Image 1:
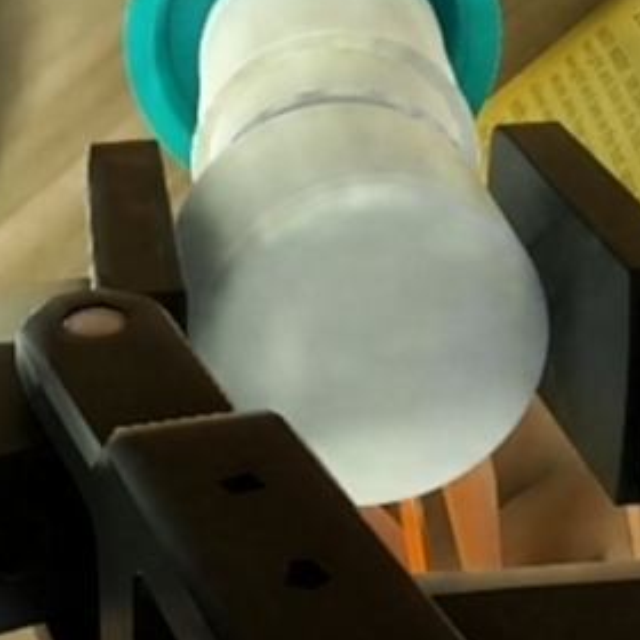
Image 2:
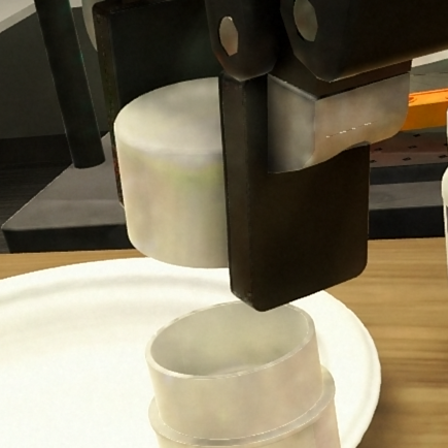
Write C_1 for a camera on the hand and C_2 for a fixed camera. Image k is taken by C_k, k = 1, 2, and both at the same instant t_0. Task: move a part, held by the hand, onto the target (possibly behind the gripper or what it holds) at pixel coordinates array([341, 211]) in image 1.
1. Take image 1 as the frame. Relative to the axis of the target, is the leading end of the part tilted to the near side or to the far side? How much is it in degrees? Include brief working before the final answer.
If it were straight, the part would be seen about 28° from end-on
It's seen about 28° from end-on
Its tail end leans 28 - 28 = 0°
Answer: 0 degrees
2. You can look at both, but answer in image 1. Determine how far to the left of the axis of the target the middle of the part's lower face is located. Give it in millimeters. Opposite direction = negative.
1.7
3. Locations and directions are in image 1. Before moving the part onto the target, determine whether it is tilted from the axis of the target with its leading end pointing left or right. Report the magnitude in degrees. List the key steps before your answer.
Leading end at (331, 256)
20 mm back along its center line: (375, 356)
If it were straight, that would be at (347, 362)
The difference has a component of 28.7 px right
At about 11.39 px/mm, that's 28.7 / 11.39 = 2.5 mm
Its tail end leans asin(2.5 / 20) = 7° that way, so its leading end points left
Answer: Left, 7 degrees
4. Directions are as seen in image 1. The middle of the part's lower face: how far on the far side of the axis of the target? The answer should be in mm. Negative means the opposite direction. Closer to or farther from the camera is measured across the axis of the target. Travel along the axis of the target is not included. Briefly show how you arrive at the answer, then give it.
Image 1: leading end at (331, 256), target at (341, 211)
Image 2: leading end at (225, 222), target at (228, 335)
Let g be the gap along the axis, d the offset away from image 1's camera, and s the offset to the right in image 1
s ≈ -1.7 mm
In image 1 it looks 4.2 mm out along the axis: 0.45 g + 0.89 d + 0.01 s = 4.2
In image 2 it looks 18.6 mm out along the axis: 0.9 g - 0.25 d - 0.36 s = 18.6
Solving: g = 18.7 mm, d = -4.7 mm
Answer: -4.7
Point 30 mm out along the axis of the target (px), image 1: (365, 354)
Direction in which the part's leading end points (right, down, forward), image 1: [-0.07, -0.35, 0.93]
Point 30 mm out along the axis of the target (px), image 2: (197, 169)
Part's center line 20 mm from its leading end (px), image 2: (215, 108)
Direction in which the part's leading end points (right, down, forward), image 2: [0.09, 0.82, 0.57]
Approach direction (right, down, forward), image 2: [0.18, 0.86, 0.48]
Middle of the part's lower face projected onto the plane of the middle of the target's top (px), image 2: (243, 322)
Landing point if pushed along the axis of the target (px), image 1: (320, 175)
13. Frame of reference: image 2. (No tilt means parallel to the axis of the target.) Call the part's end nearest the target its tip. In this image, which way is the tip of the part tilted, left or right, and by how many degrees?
Left, 5 degrees
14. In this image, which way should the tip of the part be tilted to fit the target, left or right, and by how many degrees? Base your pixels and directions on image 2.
Right, 5 degrees
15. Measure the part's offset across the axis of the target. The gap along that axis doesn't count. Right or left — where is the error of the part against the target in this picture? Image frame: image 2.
Right
